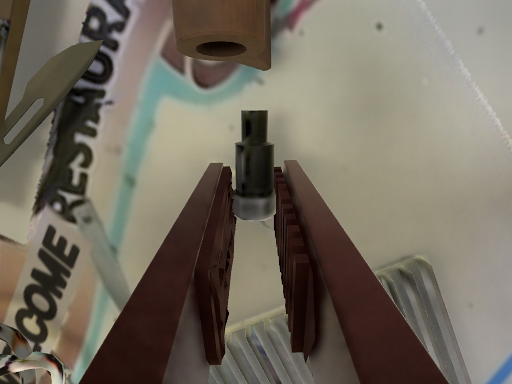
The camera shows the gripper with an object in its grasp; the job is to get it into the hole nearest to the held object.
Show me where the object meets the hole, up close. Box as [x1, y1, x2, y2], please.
[140, 0, 440, 300]
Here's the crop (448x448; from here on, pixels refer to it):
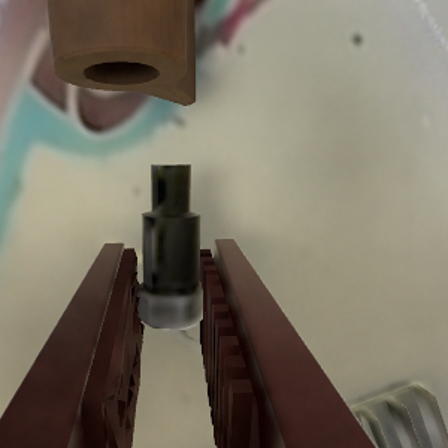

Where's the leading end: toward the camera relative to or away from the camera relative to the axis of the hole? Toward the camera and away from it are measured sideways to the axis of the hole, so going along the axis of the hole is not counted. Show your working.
Leading end at (171, 164), hole at (121, 74)
Gap along the axis ≈ 14.4 mm
Pushed straight in, it lands at (168, 69)
Its miss has a component of 4.2 px toward the camera
Scale that way ≈ 1.92 px/mm
Offset = 4.2 / 1.92 = 2.2 mm
Final answer: toward

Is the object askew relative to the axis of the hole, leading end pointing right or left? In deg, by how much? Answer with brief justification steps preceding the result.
Leading end at (171, 164)
20 mm back along its center line: (171, 279)
If it were straight, that would be at (174, 281)
The difference has a component of 2.4 px left
At about 5.54 px/mm, that's 2.4 / 5.54 = 0.4 mm
Its back end leans asin(0.4 / 20) = 1° that way, so its leading end points right
Final answer: right, 1°

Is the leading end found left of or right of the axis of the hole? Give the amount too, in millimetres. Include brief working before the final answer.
Leading end at (171, 164), hole at (121, 74)
Gap along the axis ≈ 14.4 mm
Pushed straight in, it lands at (168, 69)
Its miss has a component of 46.9 px right
Scale that way ≈ 6.25 px/mm
Offset = 46.9 / 6.25 = 7.5 mm
Final answer: right, 7.5 mm
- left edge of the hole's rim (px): (82, 74)
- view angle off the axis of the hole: 75°
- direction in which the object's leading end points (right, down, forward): [0.00, -0.95, -0.32]
